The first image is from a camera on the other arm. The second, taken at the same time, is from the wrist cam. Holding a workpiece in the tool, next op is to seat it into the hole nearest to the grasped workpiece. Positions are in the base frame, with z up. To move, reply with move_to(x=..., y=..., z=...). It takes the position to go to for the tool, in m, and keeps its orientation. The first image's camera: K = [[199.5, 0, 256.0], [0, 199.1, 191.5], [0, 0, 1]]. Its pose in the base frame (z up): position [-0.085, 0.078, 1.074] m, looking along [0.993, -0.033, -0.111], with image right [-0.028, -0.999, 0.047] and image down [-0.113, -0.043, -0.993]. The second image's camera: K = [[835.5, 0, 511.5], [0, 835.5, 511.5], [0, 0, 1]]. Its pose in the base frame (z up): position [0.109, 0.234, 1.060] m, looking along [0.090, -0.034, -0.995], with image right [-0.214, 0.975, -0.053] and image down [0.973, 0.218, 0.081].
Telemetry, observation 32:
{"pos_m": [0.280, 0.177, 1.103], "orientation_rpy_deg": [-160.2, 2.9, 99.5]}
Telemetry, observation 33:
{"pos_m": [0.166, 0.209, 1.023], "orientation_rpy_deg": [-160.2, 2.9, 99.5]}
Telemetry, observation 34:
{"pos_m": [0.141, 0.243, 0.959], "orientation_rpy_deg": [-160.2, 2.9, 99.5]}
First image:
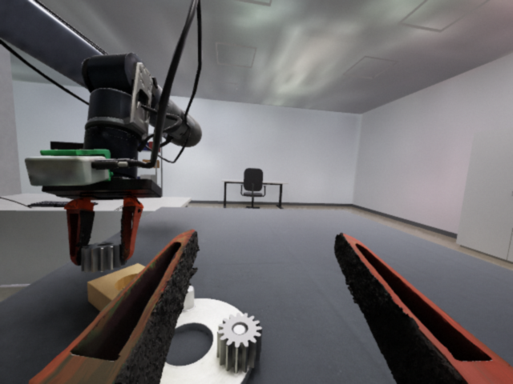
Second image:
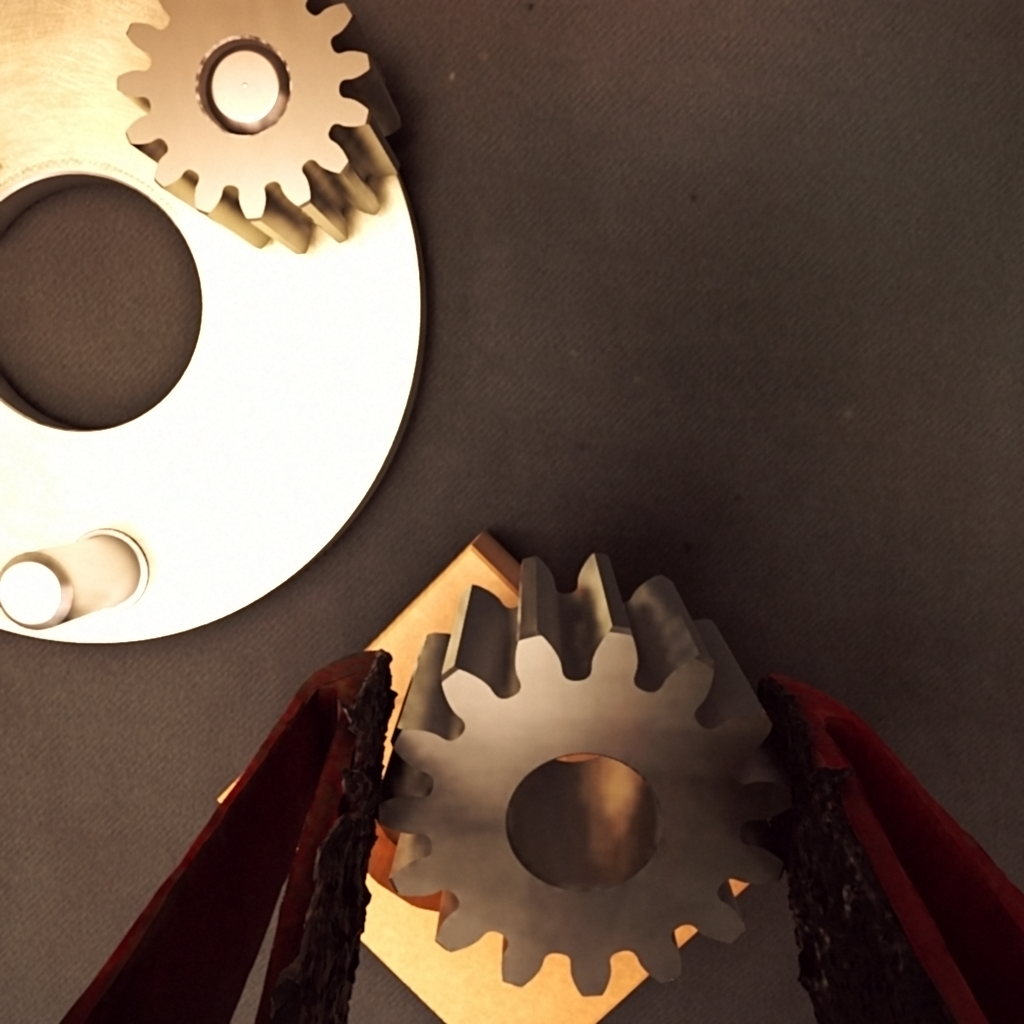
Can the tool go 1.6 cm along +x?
move_to(x=0.157, y=0.243, z=0.959)
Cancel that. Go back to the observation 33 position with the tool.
move_to(x=0.166, y=0.209, z=1.023)
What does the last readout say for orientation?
[-160.2, 2.9, 99.5]
